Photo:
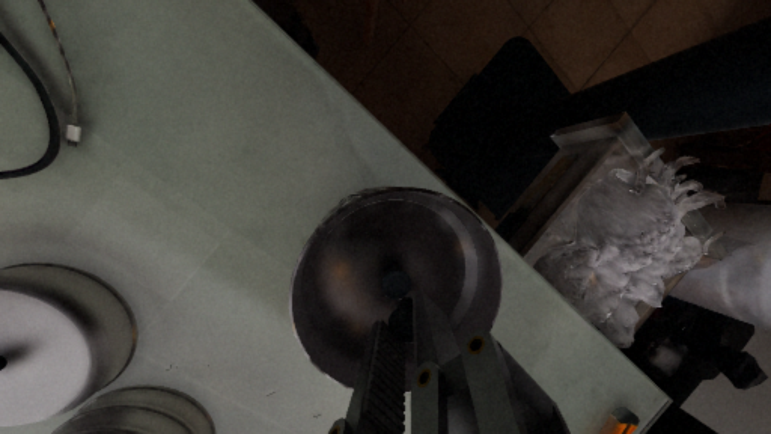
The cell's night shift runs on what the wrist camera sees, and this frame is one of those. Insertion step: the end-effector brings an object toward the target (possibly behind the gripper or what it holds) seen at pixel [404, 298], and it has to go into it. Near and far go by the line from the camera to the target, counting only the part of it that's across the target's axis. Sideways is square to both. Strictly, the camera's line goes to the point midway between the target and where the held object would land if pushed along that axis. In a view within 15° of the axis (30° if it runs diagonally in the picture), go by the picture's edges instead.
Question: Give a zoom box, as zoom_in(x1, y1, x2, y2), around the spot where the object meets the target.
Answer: zoom_in(260, 14, 680, 434)
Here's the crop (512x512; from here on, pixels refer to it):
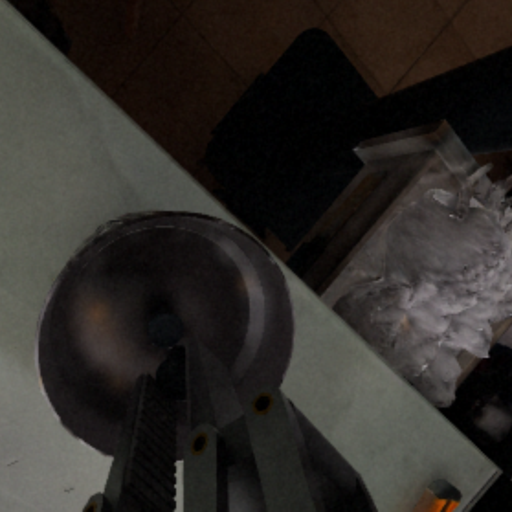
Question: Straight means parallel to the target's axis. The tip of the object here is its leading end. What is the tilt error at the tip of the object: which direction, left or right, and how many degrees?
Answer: Right, 15°
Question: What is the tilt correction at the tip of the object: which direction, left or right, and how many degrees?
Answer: Left, 15°
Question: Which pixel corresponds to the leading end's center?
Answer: (180, 358)
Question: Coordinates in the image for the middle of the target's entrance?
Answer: (175, 346)
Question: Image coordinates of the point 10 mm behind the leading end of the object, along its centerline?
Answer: (180, 370)
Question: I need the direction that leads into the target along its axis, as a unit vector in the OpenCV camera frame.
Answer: [-0.16, -0.14, 0.98]
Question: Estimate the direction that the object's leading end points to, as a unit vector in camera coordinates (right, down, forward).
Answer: [0.07, -0.25, 0.97]
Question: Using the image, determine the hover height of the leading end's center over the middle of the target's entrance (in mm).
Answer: 13.0 mm
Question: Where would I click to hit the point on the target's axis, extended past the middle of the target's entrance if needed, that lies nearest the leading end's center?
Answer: (181, 358)
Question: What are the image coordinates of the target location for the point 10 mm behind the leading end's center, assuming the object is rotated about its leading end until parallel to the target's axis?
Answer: (185, 368)
